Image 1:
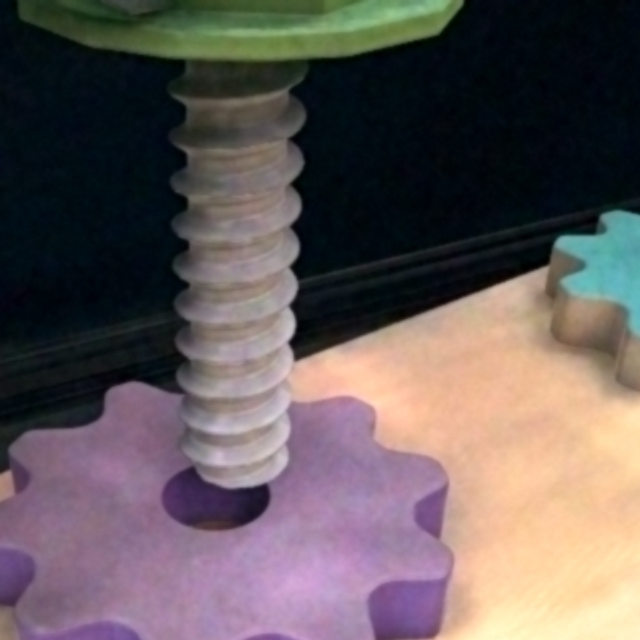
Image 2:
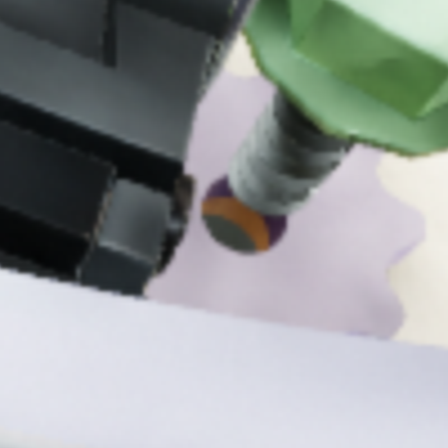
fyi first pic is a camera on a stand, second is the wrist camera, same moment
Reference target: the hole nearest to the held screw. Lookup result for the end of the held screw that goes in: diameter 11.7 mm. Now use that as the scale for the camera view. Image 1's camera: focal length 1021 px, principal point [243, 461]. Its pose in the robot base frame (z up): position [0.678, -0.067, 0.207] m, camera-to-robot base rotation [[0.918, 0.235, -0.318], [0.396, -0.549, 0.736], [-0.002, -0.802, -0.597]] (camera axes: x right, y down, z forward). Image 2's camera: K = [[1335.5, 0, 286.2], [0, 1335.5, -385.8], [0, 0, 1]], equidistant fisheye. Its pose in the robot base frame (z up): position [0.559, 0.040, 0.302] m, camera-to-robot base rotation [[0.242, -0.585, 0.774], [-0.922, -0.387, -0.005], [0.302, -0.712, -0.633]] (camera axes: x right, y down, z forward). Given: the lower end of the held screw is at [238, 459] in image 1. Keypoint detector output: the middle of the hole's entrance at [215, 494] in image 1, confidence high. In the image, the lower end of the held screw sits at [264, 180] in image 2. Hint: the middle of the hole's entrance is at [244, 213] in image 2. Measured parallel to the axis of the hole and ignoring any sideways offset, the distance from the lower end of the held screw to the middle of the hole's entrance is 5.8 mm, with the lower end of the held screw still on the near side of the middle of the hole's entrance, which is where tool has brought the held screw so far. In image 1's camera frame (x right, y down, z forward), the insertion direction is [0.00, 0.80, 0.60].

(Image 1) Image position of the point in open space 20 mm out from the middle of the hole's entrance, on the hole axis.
[212, 336]

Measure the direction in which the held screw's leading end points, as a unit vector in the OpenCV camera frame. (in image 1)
[-0.01, 0.80, 0.60]

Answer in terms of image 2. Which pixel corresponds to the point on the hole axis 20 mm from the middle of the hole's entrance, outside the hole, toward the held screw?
[290, 155]

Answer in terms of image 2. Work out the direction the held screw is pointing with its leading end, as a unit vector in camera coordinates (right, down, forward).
[-0.30, 0.72, 0.62]

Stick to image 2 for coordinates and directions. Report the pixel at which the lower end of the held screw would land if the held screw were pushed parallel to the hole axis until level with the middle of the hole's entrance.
[251, 196]

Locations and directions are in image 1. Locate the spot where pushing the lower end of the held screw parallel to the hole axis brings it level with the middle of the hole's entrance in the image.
[238, 501]

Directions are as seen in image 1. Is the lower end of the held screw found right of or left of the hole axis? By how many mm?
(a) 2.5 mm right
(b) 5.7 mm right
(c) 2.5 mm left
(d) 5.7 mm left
a

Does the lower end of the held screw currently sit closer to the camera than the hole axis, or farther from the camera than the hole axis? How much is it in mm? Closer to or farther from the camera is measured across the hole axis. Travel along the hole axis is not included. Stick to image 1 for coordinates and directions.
closer, 1.4 mm

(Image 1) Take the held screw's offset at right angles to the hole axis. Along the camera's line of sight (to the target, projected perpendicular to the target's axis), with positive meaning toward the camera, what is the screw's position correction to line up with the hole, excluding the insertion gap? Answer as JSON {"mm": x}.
{"mm": -1.4}

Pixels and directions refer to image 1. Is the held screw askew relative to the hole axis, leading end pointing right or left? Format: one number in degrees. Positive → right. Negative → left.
-1

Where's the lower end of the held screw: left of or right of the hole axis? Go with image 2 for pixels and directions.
right

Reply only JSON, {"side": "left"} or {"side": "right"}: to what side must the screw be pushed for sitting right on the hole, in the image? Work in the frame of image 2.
{"side": "left"}
